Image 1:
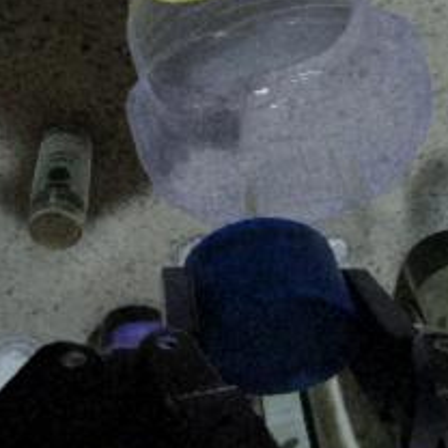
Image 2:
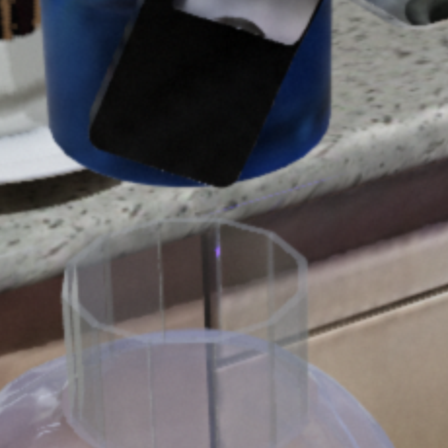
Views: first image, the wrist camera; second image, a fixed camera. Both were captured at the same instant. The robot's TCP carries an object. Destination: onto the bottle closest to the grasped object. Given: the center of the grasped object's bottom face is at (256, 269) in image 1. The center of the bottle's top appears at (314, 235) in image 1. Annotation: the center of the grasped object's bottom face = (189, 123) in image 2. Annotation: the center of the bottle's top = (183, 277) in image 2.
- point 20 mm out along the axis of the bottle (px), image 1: (331, 288)
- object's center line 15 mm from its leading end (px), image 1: (266, 313)
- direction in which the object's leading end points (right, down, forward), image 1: [-0.01, -0.67, 0.75]
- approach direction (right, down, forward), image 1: [0.02, -0.67, 0.74]
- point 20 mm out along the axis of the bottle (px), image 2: (178, 155)
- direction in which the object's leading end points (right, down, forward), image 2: [0.07, 0.85, 0.52]
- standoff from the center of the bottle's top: 15 mm
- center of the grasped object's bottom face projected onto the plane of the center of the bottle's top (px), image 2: (192, 210)
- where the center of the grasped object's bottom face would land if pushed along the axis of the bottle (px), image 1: (248, 230)

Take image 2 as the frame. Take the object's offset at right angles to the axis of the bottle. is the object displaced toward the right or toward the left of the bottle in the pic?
toward the right

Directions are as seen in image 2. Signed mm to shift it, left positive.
2 mm

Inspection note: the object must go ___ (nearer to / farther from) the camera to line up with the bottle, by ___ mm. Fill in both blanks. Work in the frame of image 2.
Nearer to, 20 mm

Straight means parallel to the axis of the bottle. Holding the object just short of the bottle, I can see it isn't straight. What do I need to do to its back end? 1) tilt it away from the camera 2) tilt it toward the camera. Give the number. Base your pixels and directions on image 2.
1
